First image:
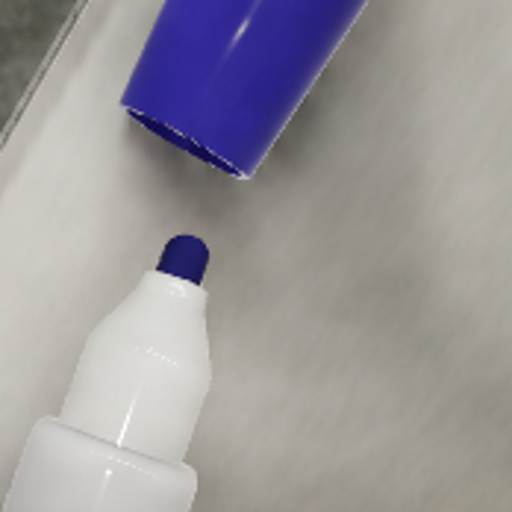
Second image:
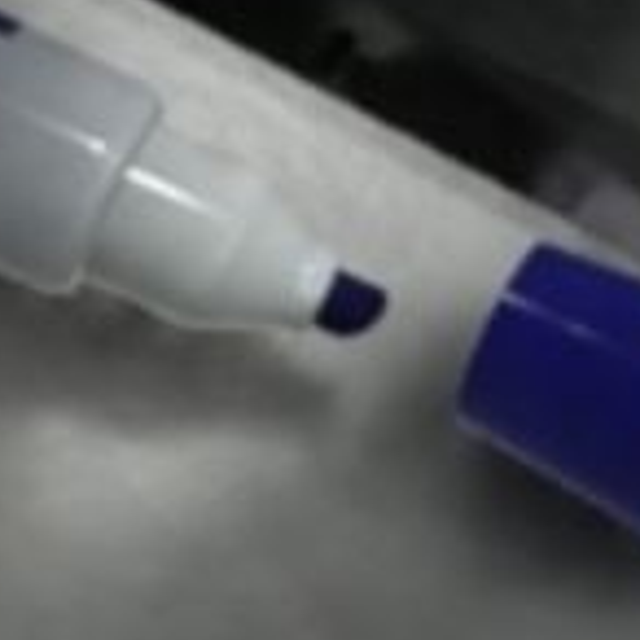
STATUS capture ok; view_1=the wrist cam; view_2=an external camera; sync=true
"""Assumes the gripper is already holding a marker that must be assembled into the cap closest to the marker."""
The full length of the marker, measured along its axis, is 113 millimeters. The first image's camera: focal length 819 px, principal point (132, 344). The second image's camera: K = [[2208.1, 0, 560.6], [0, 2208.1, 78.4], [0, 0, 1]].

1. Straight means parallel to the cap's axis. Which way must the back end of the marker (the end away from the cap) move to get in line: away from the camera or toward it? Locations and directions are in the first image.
Away from the camera
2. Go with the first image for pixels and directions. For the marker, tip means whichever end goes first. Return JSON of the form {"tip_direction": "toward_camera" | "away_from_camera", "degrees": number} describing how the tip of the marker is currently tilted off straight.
{"tip_direction": "away_from_camera", "degrees": 13}
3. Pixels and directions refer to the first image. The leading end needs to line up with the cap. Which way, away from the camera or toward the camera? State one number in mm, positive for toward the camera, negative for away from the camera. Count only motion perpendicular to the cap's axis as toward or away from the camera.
-2.9
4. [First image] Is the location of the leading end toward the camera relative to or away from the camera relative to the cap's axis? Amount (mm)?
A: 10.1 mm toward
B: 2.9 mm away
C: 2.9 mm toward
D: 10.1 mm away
C
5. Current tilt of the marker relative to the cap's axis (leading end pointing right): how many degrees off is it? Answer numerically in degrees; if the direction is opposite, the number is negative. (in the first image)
-9
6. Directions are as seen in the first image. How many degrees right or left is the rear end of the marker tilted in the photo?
9° right.
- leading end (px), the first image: (192, 237)
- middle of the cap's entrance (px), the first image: (183, 143)
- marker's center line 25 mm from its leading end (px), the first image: (108, 474)
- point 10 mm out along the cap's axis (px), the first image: (135, 229)
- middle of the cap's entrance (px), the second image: (499, 330)
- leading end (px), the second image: (382, 314)
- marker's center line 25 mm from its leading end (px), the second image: (81, 171)
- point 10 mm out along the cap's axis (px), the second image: (386, 275)
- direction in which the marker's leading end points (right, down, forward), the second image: [0.89, 0.44, 0.10]
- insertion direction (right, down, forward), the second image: [0.89, 0.41, -0.17]
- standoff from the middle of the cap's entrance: 7.8 mm
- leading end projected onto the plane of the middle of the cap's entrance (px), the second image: (472, 359)
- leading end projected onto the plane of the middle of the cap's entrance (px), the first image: (232, 167)
